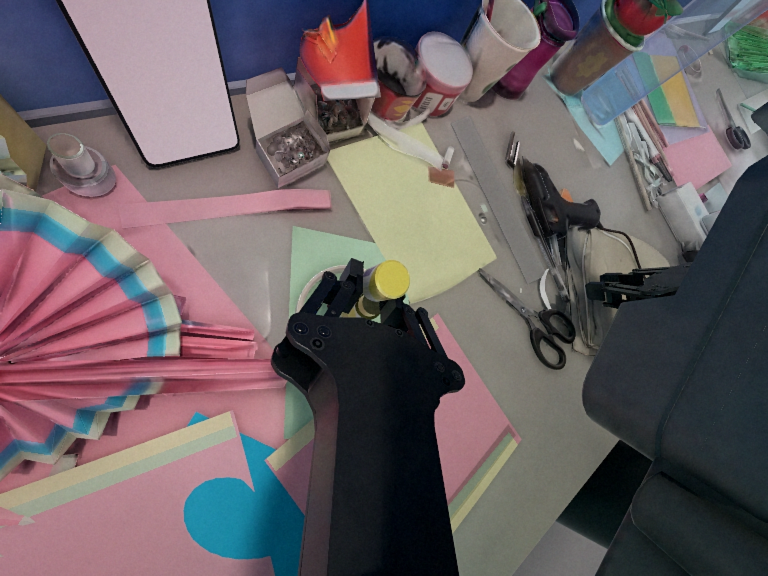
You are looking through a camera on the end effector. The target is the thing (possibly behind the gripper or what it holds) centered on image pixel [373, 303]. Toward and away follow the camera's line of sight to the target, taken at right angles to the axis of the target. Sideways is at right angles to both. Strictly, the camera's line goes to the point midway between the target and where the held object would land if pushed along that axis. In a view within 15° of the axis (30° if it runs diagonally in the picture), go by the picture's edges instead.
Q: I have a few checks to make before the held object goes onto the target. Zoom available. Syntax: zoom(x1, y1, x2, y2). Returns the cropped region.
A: zoom(320, 250, 420, 350)
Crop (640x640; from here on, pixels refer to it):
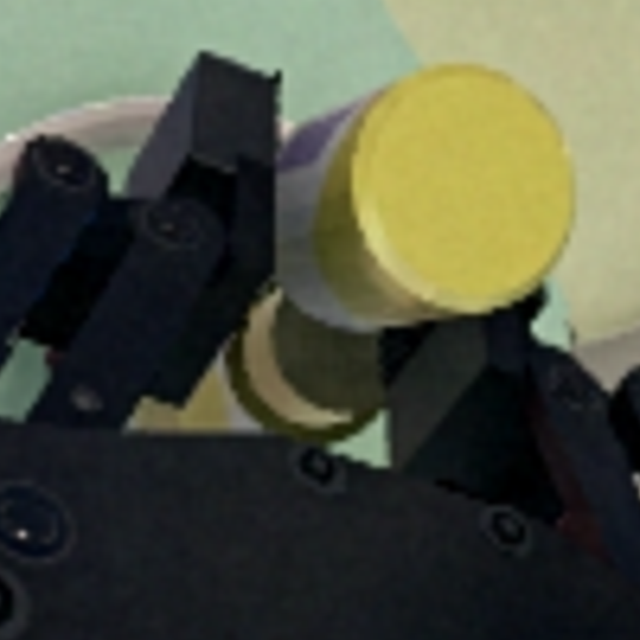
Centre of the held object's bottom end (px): (358,218)
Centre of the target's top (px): (342,339)
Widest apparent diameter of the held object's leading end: 224 px
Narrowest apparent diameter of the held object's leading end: 202 px
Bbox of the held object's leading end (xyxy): [254, 108, 459, 330]
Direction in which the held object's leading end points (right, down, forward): [-0.42, 0.11, 0.90]
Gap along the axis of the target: 30.1 mm
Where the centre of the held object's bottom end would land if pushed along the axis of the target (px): (260,279)
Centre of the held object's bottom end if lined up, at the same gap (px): (451,288)
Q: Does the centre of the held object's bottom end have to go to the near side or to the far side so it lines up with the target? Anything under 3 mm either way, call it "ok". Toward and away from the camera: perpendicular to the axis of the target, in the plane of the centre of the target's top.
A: Far side
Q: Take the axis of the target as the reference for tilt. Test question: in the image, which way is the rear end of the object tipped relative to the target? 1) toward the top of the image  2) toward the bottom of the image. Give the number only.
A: 2
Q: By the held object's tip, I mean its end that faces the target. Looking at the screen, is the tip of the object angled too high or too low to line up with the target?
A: Too high
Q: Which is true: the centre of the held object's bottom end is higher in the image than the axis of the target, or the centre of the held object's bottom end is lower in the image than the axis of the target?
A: Higher
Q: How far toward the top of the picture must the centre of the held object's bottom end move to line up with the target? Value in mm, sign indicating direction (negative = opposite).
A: -9.8
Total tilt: 6.1°
